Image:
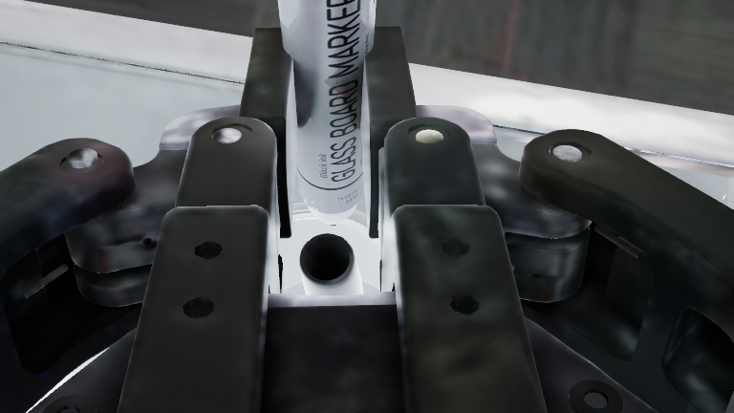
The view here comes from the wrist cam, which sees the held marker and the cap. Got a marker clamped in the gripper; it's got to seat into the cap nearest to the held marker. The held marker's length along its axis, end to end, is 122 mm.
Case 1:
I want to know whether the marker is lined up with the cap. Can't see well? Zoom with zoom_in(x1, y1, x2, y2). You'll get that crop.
zoom_in(250, 150, 410, 310)
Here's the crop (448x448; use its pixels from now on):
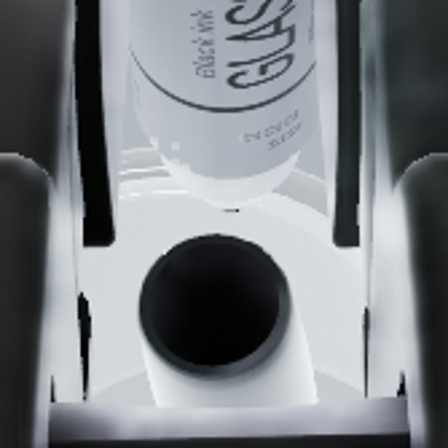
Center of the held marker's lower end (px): (231, 204)
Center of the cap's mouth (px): (213, 304)
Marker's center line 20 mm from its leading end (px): (229, 113)
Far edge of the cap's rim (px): (200, 244)
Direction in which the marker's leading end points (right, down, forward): [-0.03, 0.40, 0.92]
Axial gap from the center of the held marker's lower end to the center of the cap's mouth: 28 mm
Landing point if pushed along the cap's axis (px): (252, 306)
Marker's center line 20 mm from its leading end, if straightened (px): (212, 115)
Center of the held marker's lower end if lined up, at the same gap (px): (187, 202)
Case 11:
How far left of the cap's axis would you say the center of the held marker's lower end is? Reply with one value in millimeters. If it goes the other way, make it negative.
-4
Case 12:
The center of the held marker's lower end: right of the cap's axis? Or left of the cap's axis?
Right
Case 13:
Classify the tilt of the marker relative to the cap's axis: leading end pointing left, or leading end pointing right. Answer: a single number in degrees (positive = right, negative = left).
-4
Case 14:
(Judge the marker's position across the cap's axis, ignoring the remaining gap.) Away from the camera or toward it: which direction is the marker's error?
Toward the camera.
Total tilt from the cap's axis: 4°
